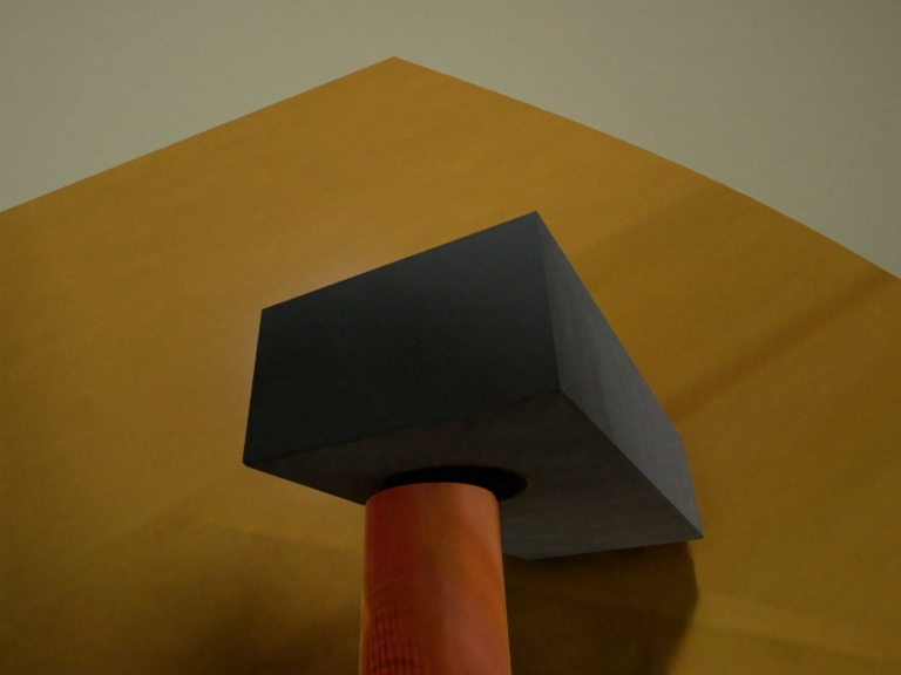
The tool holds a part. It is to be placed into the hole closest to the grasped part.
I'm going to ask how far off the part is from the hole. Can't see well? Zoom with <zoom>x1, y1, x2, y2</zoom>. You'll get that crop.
<zoom>220, 325, 570, 675</zoom>
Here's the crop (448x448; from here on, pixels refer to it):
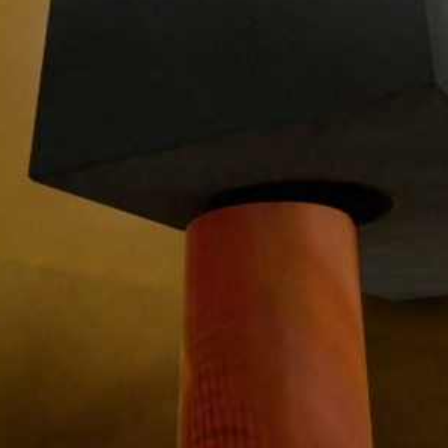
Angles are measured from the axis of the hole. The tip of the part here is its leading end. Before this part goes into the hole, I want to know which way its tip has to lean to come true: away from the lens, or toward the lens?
Toward the lens
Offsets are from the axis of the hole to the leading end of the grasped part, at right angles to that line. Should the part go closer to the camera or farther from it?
Closer
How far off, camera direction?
2.7 mm too far from the camera.
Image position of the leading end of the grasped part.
(269, 228)
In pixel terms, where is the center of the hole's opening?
(298, 210)
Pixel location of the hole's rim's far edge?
(298, 232)
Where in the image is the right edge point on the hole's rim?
(394, 206)
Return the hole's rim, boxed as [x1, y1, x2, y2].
[203, 181, 394, 232]
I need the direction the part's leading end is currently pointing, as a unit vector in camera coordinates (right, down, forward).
[-0.05, -0.85, 0.52]
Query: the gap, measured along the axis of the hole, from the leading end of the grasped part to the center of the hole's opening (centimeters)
0.19
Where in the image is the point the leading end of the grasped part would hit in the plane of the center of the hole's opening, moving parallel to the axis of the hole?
(269, 215)
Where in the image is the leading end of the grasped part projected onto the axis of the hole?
(299, 222)
